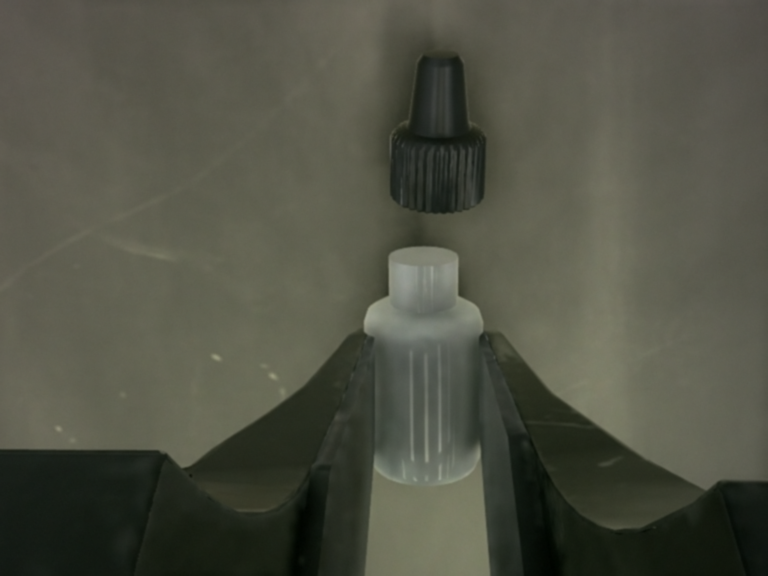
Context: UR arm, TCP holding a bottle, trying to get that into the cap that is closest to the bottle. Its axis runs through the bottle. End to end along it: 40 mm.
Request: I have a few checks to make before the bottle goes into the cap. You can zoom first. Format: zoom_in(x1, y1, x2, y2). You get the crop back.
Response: zoom_in(240, 80, 620, 460)
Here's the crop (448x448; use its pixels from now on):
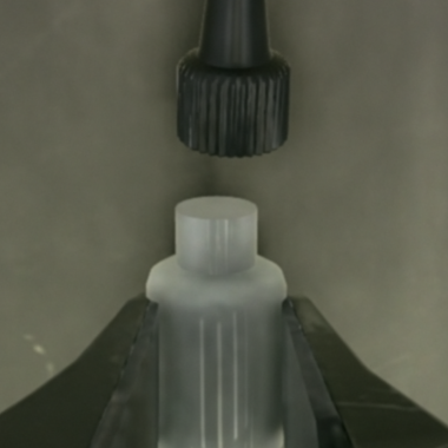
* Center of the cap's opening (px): [232, 136]
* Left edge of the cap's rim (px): [186, 135]
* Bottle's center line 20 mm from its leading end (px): [216, 333]
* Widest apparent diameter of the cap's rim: 90 px
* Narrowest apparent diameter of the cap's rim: 37 px
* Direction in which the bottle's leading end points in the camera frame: [-0.01, -0.95, -0.32]
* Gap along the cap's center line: 10.0 mm
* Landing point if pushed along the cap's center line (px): [217, 145]
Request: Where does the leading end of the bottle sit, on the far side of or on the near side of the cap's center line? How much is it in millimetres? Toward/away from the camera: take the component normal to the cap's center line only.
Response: 2.9 mm to the near side
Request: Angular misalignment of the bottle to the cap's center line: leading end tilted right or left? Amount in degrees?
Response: 1 deg left
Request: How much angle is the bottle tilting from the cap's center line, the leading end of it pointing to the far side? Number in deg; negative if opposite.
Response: 12
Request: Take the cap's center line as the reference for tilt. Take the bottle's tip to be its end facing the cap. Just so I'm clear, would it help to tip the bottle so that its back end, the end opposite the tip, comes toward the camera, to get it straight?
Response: No
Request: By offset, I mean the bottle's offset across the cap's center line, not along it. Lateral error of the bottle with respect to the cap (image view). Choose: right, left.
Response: Left
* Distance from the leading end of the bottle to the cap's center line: 3.5 mm
